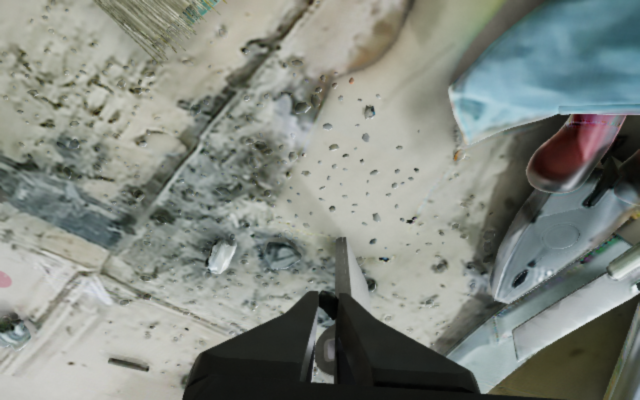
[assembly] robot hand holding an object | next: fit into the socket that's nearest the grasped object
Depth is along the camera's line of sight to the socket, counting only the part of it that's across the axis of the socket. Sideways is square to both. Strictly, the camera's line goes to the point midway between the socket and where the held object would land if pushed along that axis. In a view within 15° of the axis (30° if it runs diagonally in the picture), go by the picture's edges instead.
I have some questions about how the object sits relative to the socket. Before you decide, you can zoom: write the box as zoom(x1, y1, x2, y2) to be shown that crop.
zoom(300, 270, 420, 390)
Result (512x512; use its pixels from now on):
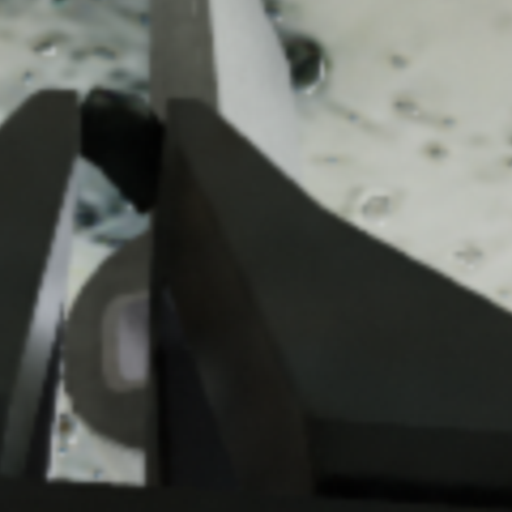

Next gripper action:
Tilt the object's tail end 3° toward the viewer, pivoting on its leading end. Turn it 3° anticlockwise, as seen from its tail end. Then push it straight in.
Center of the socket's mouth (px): (191, 328)
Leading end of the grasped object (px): (154, 206)
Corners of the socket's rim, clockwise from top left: (117, 305), (264, 273), (269, 351), (118, 383)
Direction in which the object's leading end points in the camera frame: [0.37, 0.73, 0.58]
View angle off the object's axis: 44°
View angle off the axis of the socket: 39°
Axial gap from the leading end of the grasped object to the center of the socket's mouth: 13.8 mm
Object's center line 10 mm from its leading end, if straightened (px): (109, 120)
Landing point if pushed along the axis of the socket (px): (212, 316)
